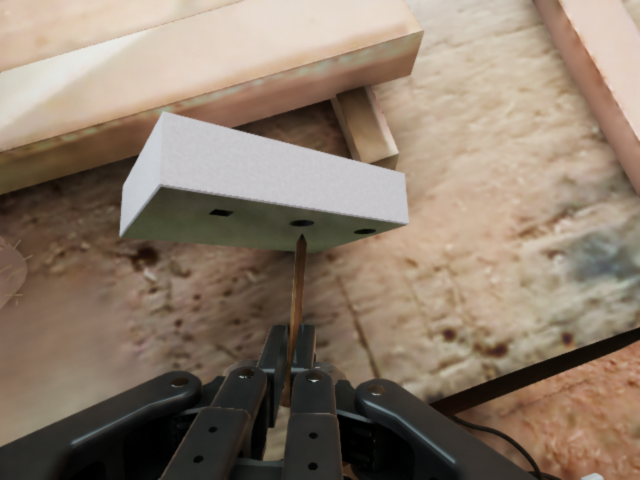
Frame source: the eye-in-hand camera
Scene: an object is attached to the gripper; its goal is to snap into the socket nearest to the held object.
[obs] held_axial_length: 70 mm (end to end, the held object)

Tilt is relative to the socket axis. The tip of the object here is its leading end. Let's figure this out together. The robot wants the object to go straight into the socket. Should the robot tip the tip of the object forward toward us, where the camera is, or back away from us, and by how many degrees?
Back away from us, 7 degrees.
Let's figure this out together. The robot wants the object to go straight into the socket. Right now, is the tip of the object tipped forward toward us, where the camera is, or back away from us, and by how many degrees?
Forward toward us, 7 degrees.
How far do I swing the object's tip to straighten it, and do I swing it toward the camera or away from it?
7°, away from the camera
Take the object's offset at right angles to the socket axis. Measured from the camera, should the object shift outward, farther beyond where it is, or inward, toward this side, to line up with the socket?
Inward
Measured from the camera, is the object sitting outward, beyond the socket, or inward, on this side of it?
Outward
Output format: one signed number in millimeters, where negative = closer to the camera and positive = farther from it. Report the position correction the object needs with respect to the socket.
-5.8
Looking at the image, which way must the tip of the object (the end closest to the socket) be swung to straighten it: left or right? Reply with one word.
left
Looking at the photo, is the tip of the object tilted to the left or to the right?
To the right.
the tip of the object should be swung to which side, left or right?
left
